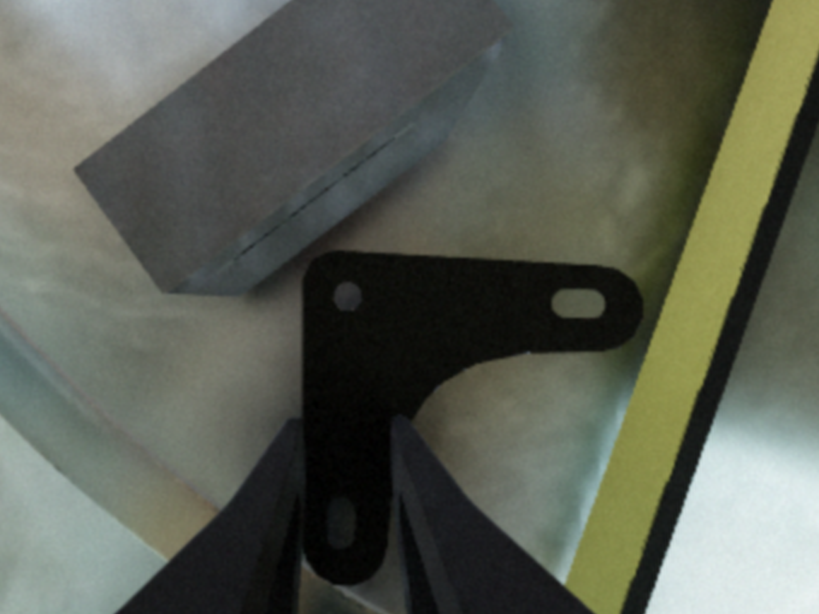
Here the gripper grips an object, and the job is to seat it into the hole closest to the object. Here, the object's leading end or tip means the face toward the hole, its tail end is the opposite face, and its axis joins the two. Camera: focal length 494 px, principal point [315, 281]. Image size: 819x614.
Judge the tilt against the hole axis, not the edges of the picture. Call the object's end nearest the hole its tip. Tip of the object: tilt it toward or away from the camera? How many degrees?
Away, 2°
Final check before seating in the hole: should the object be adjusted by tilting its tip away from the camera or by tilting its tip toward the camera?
It should be adjusted by tilting its tip 2° away from the camera.
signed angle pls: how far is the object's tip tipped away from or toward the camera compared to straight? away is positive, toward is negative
-2°
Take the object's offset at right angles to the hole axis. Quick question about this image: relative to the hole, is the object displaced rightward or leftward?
It's displaced leftward.
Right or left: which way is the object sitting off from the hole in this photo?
left
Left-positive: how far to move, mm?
-8.5 mm
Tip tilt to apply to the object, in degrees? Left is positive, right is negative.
-6°
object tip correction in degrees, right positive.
6
